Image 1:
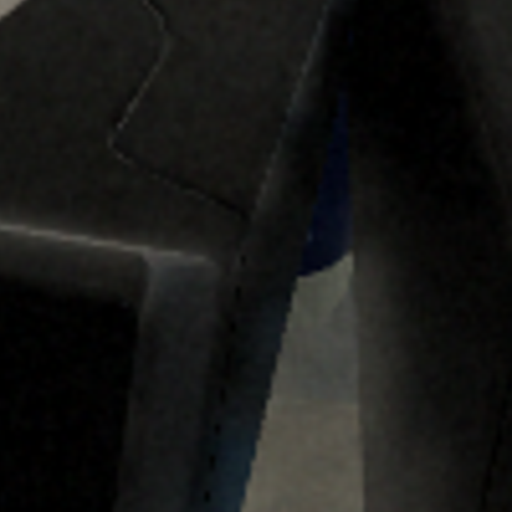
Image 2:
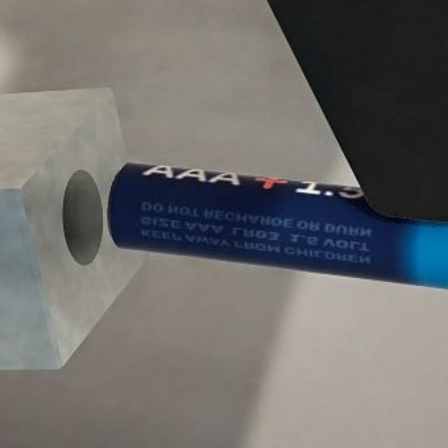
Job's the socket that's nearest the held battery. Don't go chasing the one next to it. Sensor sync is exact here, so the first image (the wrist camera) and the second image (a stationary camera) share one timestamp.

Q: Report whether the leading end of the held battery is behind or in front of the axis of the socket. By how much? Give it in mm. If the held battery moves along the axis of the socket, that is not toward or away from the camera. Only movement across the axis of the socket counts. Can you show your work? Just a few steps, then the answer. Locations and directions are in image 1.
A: Image 1: leading end at (278, 222), socket at (269, 252)
Image 2: leading end at (121, 204), socket at (83, 217)
Let g be the gap along the axis, d the offset away from image 1's camera, and s the offset to the right in image 1
s ≈ 0.3 mm
In image 1 it looks 2.0 mm out along the axis: 0.59 g + 0.81 d = 2.0
In image 2 it looks 4.8 mm out along the axis: 0.91 g + 0.12 d - 0.4 s = 4.8
Solving: g = 5.6 mm, d = -1.6 mm
Answer: in front, 1.6 mm

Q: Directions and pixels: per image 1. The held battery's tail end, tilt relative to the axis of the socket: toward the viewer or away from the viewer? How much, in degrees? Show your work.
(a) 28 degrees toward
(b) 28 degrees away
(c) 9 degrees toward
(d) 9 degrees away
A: Leading end at (278, 222)
10 mm back along its center line: (297, 109)
If it were straight, that would be at (296, 127)
The difference has a component of 19.2 px away from the viewer
At about 12.1 px/mm, that's 19.2 / 12.1 = 1.6 mm
Its tail end leans asin(1.6 / 10) = 9° that way, so its leading end points toward the viewer
Answer: d
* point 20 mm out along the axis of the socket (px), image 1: (304, 64)
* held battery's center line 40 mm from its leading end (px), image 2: (437, 241)
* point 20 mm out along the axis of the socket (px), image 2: (231, 212)
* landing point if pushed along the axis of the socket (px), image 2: (80, 206)
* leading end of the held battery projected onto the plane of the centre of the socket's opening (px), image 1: (269, 272)

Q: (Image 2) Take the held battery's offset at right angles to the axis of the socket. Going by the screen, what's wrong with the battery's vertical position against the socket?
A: It's high

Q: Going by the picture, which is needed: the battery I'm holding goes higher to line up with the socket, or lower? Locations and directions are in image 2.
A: lower

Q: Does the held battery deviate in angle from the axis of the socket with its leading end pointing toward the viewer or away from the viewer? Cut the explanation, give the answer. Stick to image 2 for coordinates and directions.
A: toward
